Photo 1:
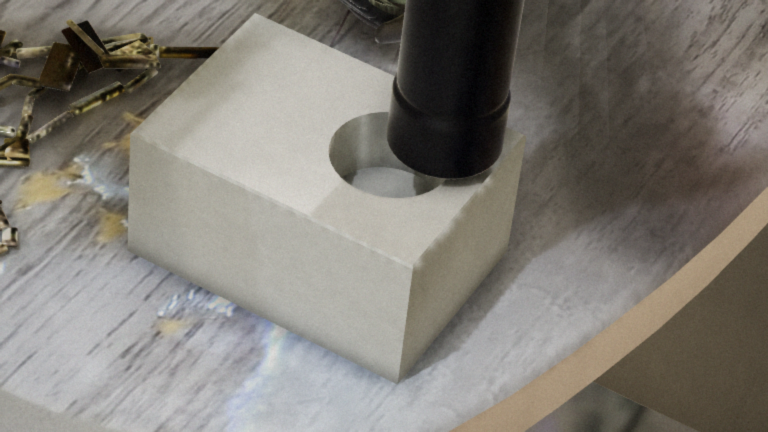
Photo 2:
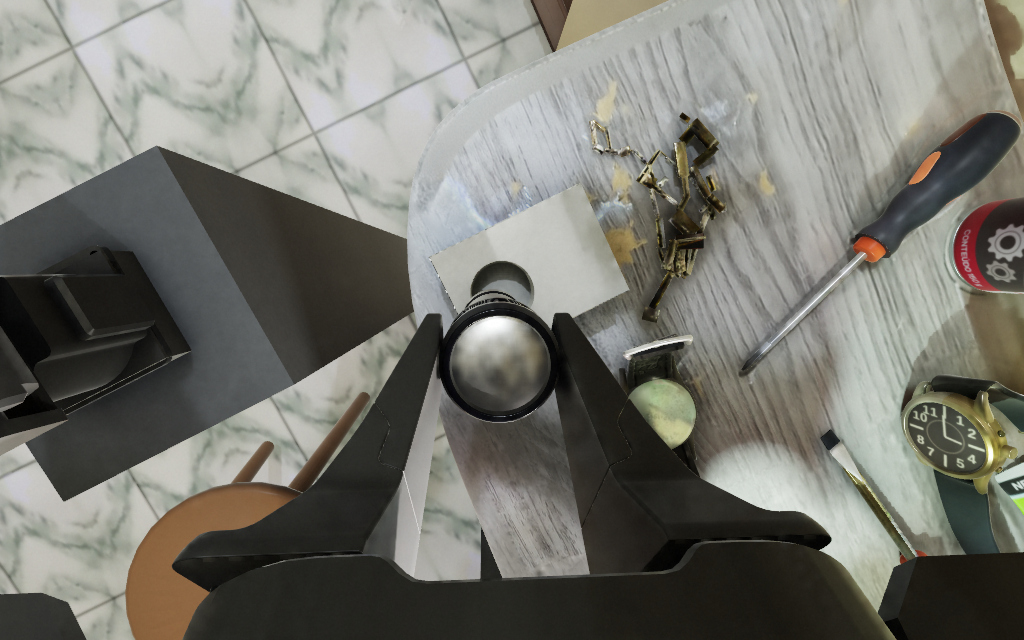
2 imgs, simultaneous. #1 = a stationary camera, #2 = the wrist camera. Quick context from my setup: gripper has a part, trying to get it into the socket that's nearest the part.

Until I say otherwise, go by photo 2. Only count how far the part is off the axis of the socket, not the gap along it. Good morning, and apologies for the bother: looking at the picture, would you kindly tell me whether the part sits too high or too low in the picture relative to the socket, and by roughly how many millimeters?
Too low, by 11.9 mm
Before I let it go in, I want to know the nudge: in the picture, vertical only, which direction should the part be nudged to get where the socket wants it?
Up
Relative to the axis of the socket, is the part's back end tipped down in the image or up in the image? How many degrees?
down, 1°
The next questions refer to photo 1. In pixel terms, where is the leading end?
[444, 140]
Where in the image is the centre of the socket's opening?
[391, 154]
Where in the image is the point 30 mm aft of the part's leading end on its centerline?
[458, 43]
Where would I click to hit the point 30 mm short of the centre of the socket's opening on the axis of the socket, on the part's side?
[402, 58]
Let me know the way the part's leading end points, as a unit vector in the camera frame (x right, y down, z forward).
[-0.09, 0.72, 0.69]
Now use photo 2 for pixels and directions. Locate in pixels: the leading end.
[492, 319]
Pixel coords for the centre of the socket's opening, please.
[502, 293]
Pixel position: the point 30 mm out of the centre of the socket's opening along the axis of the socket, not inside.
[504, 296]
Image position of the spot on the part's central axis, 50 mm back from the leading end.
[495, 335]
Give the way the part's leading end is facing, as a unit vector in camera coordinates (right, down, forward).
[-0.06, -0.11, 0.99]
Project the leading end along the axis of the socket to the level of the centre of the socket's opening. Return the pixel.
[492, 318]
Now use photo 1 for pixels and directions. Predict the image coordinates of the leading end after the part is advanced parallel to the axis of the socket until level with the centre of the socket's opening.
[443, 149]
